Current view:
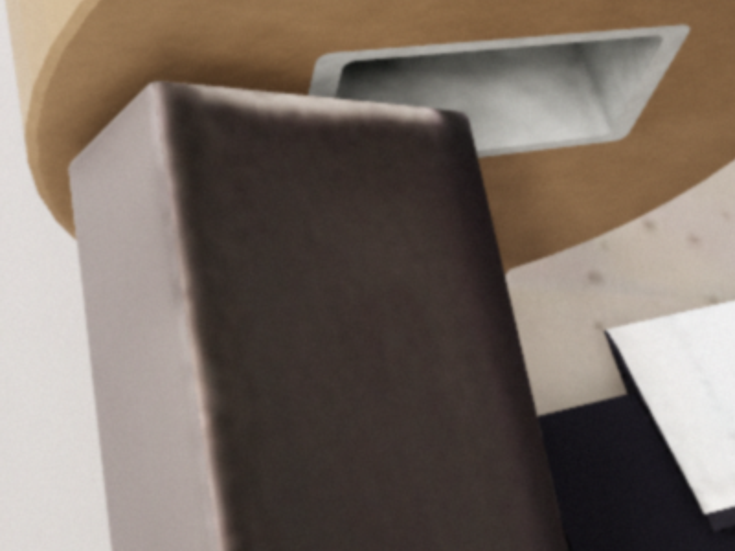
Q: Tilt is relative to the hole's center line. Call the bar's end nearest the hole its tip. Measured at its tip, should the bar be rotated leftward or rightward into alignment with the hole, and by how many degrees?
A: Leftward, 5°

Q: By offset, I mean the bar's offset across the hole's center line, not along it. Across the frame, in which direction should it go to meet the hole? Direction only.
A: right

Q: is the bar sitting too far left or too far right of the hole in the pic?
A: too far left

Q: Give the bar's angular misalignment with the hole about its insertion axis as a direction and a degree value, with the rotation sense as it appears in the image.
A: clockwise 21 deg

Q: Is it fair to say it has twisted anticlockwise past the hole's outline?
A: No

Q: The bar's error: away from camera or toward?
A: Toward the camera.

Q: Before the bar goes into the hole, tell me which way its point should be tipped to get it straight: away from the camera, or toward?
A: Away

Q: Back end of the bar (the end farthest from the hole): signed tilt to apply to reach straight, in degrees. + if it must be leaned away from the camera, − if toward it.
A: -9°
